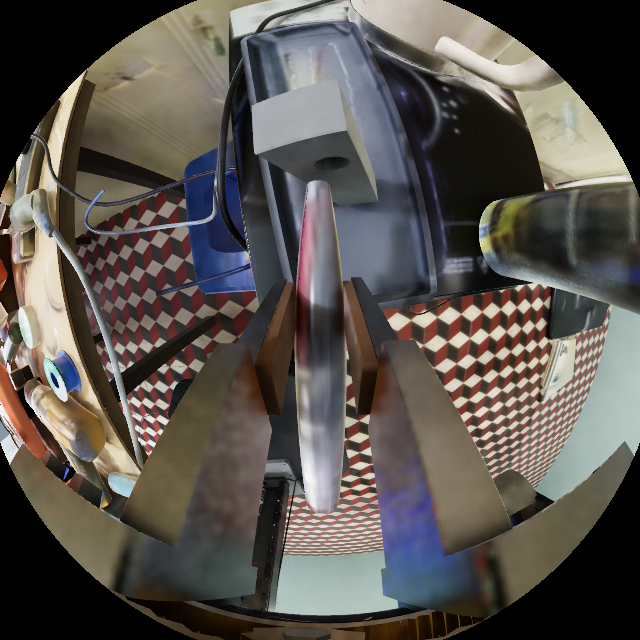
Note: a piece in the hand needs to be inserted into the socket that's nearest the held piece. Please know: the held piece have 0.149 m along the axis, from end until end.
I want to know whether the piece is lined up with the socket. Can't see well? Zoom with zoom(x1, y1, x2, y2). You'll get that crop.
zoom(240, 110, 420, 290)
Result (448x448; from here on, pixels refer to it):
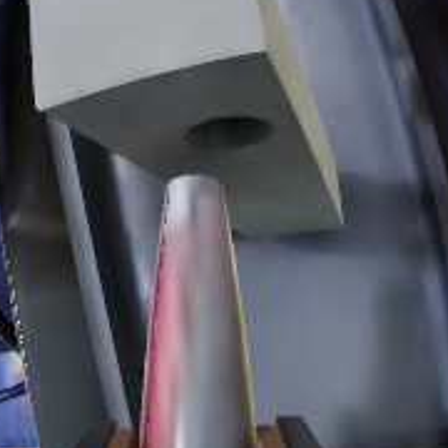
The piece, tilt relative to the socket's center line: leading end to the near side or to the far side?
far side
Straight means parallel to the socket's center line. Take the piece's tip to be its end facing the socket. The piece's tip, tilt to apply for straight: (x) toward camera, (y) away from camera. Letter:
x
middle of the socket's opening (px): [228, 134]
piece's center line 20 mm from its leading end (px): [196, 319]
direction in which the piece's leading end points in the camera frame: [-0.01, -0.98, -0.19]
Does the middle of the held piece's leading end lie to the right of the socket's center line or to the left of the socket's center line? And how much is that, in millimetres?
left, 5.4 mm
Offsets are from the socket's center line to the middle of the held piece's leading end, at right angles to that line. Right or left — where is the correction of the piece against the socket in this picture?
Right
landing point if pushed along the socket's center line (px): [190, 154]
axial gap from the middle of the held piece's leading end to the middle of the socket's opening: 4.9 mm
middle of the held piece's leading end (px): [194, 185]
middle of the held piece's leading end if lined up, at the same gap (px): [232, 167]
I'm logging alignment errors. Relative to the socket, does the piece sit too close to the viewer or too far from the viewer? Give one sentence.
It sits too far from the viewer.
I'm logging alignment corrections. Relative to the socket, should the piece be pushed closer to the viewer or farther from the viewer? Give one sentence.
It should be pushed closer to the viewer.
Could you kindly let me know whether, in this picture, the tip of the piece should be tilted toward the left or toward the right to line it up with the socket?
The tip should be tilted toward the left.
